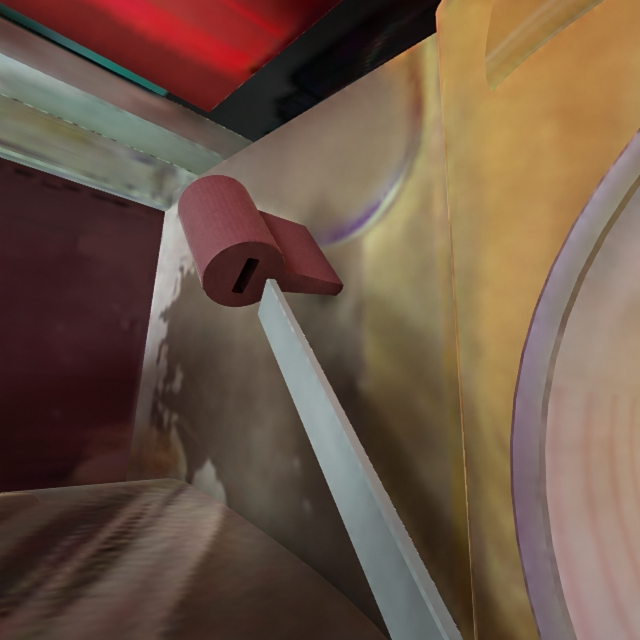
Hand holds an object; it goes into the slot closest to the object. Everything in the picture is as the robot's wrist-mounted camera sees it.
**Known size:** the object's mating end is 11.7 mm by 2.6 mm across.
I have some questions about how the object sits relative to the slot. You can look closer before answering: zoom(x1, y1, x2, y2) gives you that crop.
zoom(140, 160, 390, 410)
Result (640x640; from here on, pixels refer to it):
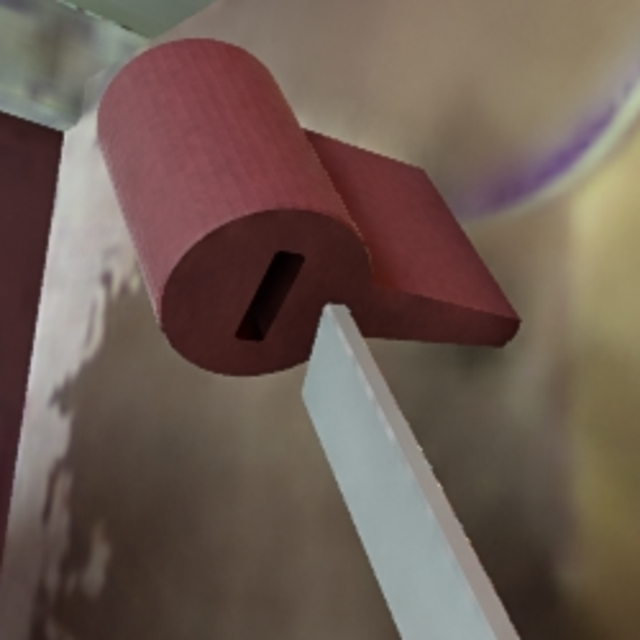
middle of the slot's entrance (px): [269, 297]
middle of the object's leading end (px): [323, 350]
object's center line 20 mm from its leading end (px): [376, 465]
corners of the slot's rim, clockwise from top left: [276, 249], [307, 255], [262, 342], [233, 338]
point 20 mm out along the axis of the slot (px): [325, 424]
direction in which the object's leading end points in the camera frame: [-0.34, -0.57, 0.75]
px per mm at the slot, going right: 9.0
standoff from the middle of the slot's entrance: 10.6 mm
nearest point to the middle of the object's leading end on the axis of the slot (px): [297, 361]
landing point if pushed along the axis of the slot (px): [293, 286]
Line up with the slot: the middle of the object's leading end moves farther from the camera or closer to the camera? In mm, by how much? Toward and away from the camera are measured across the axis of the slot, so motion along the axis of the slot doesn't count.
0.1 mm farther
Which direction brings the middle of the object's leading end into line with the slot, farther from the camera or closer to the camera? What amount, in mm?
0.1 mm farther
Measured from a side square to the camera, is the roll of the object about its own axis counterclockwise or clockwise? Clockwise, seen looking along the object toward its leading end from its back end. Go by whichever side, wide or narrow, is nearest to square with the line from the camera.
clockwise
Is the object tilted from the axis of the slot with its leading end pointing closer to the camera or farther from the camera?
farther
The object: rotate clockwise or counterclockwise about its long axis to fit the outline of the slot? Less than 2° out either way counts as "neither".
clockwise
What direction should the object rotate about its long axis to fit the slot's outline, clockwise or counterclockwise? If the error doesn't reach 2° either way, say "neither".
clockwise
